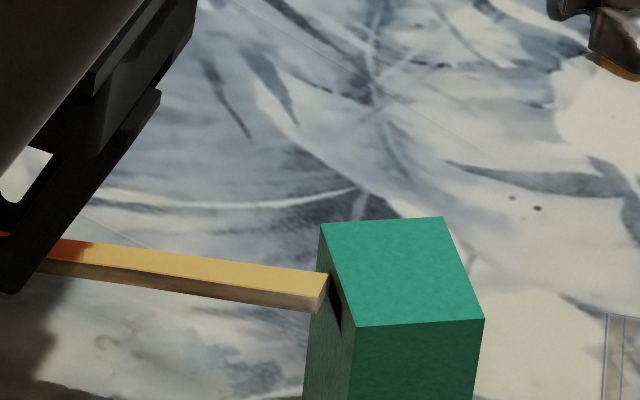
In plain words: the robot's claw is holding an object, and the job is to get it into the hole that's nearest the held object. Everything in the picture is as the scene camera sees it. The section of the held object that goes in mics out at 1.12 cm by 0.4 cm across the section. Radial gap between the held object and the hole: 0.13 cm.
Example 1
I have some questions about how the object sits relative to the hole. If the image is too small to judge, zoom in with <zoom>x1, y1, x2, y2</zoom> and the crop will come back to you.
<zoom>180, 200, 380, 400</zoom>
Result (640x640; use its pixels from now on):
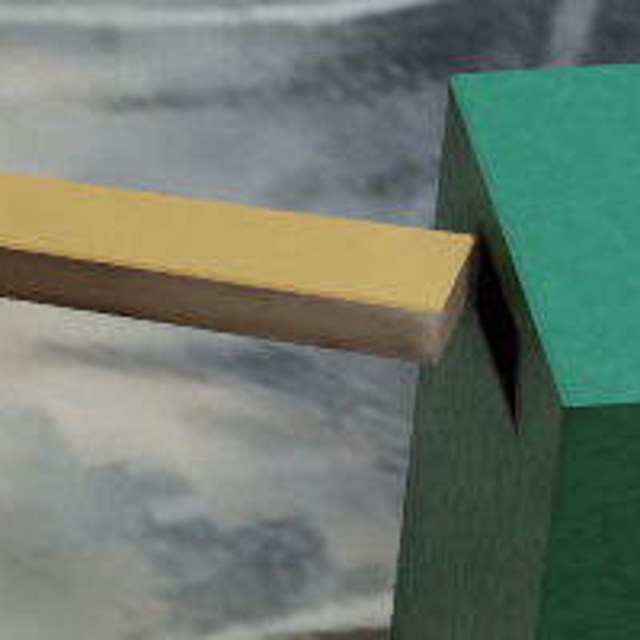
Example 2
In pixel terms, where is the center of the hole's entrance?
(498, 327)
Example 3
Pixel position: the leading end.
(457, 299)
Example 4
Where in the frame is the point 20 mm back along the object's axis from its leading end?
(197, 263)
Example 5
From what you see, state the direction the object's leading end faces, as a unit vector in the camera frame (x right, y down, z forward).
[0.96, 0.12, -0.26]
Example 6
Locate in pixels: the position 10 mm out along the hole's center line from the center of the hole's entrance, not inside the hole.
(365, 336)
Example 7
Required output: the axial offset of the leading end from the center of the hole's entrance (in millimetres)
3.1 mm
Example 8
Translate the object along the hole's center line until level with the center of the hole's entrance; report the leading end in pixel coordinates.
(497, 296)
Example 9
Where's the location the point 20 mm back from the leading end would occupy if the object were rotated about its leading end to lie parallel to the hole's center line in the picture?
(188, 316)
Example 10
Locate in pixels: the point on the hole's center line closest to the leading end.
(458, 330)
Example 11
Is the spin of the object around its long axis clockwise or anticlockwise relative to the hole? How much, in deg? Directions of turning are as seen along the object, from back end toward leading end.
anticlockwise, 2.9 degrees
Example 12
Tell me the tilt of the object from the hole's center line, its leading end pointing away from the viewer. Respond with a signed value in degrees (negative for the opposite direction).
-27.3
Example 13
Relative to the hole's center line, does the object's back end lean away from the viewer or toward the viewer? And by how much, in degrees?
away, 27.3 degrees
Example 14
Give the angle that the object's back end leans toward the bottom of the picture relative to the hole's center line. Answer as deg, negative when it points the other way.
-11.2
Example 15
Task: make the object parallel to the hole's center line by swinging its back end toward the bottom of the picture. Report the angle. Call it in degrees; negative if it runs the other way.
11.2
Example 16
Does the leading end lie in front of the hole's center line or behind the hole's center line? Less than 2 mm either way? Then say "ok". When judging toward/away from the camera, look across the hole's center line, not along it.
ok
